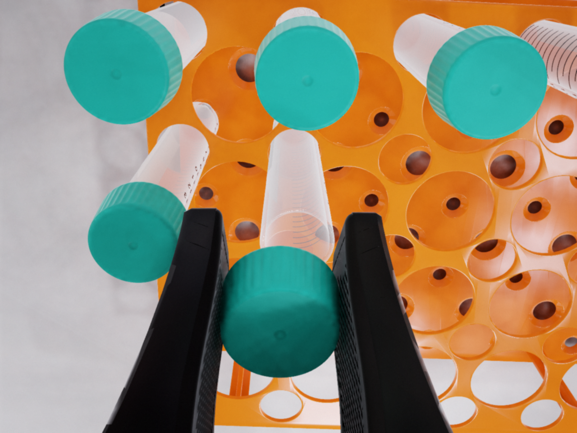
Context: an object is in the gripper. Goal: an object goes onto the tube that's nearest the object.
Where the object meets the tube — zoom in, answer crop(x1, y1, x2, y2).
crop(220, 130, 460, 370)
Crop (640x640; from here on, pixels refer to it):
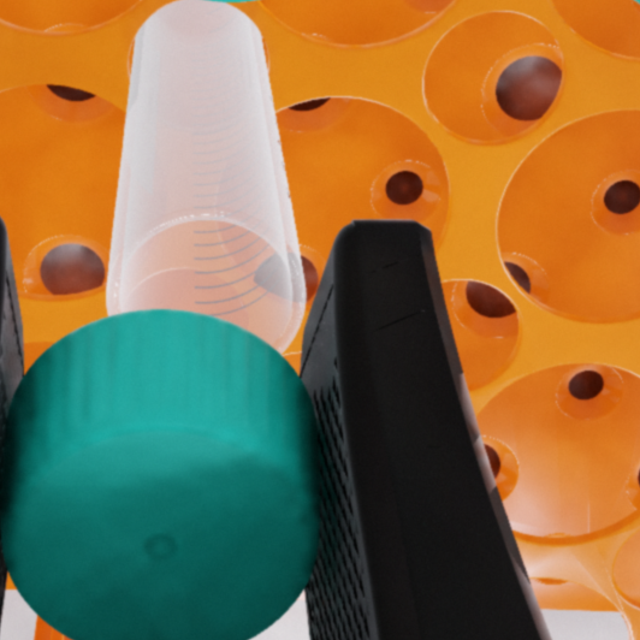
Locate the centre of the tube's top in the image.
[206, 299]
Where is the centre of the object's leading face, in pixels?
[161, 439]
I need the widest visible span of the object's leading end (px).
310
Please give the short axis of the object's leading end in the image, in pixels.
250
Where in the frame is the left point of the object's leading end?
[6, 439]
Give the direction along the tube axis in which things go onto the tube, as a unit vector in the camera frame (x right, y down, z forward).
[0.00, -0.43, 0.90]
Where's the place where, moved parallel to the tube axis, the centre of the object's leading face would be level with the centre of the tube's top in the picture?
[165, 294]
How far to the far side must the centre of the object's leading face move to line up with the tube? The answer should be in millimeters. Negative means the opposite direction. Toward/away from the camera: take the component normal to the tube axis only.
0.4
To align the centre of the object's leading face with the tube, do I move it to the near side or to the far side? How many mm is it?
0.4 mm to the far side
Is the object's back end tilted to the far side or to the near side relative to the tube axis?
far side
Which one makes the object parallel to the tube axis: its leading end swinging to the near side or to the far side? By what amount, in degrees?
3 degrees to the far side
